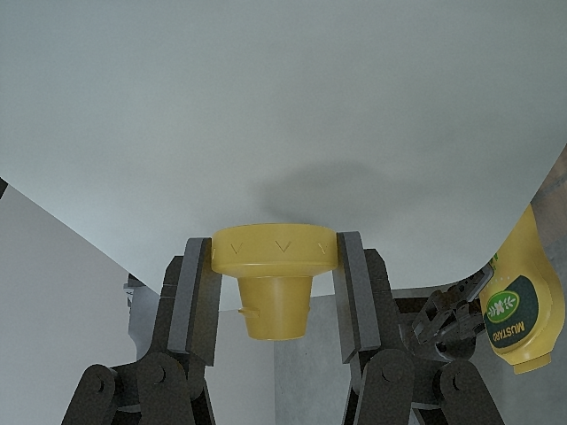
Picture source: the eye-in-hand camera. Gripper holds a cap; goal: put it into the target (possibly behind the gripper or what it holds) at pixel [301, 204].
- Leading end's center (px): x=274, y=237
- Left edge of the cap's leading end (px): x=213, y=238
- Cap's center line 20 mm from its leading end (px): x=275, y=298
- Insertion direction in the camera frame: [-0.02, -0.83, 0.56]
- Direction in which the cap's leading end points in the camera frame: [-0.03, -0.96, 0.27]
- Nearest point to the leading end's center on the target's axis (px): x=303, y=233
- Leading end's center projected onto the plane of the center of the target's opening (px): x=274, y=208

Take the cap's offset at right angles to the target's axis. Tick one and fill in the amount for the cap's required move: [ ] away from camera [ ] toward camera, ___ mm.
Toward camera, 1.9 mm

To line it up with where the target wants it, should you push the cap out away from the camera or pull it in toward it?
Pull in

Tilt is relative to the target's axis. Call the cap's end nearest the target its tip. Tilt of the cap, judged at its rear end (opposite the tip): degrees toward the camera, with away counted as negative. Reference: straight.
-18°

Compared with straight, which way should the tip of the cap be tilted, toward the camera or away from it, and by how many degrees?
Away from the camera, 18°
